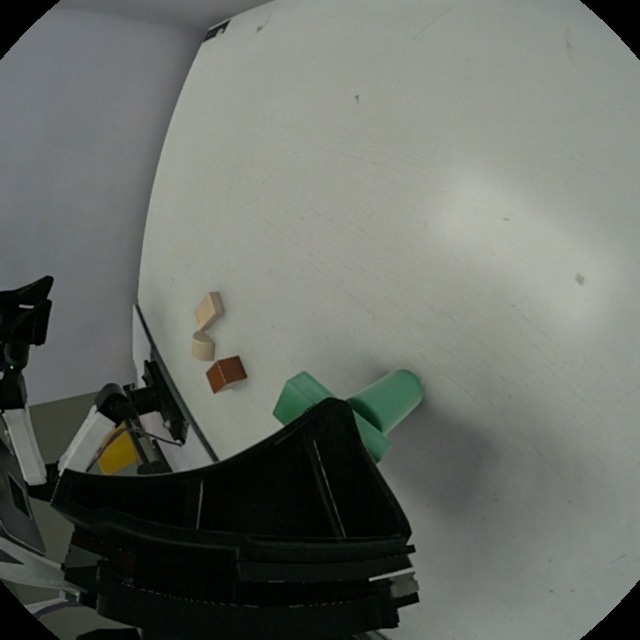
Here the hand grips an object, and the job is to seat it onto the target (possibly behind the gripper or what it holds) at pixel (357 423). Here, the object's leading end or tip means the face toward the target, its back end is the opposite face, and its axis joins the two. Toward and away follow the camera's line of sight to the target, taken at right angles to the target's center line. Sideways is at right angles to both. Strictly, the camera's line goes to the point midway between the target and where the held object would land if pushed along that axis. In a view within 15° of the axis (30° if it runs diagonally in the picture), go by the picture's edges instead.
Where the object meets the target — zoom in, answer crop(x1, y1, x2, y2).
crop(260, 360, 460, 560)
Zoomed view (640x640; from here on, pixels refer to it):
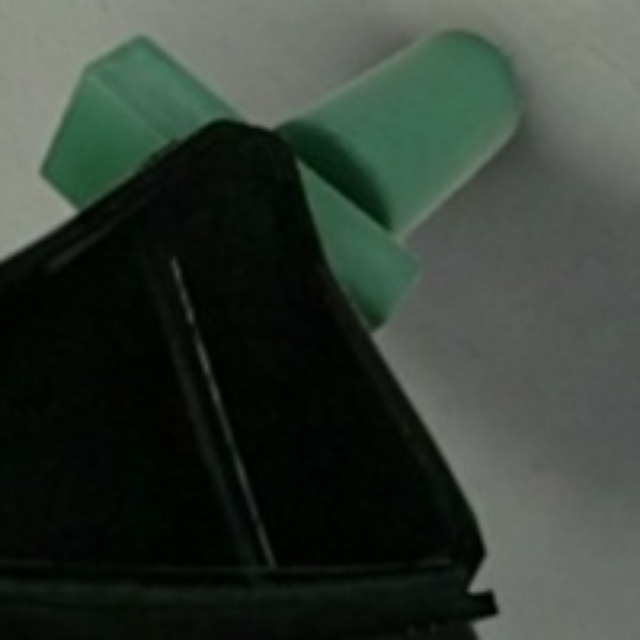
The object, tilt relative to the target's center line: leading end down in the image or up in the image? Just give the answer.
Up
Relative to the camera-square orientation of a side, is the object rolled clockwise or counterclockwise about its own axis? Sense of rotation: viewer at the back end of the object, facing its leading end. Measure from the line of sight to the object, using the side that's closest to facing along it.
Counterclockwise
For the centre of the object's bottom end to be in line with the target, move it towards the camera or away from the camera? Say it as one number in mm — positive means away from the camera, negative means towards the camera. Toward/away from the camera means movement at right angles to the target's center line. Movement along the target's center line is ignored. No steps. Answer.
-3
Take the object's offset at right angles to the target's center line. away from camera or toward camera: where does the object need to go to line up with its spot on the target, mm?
toward camera, 3 mm
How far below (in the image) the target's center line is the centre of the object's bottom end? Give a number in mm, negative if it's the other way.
-8
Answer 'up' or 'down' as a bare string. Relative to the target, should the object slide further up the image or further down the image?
down
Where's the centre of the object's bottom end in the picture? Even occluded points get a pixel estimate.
[245, 196]
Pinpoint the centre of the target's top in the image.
[313, 202]
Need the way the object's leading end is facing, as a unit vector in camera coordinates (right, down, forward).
[0.57, -0.24, 0.79]
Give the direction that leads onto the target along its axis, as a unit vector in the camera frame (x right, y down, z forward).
[0.65, -0.13, 0.75]
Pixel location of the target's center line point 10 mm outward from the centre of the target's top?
[280, 225]
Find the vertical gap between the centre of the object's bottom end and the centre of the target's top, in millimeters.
10 mm
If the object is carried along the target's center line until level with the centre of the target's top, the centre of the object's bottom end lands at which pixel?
[278, 175]
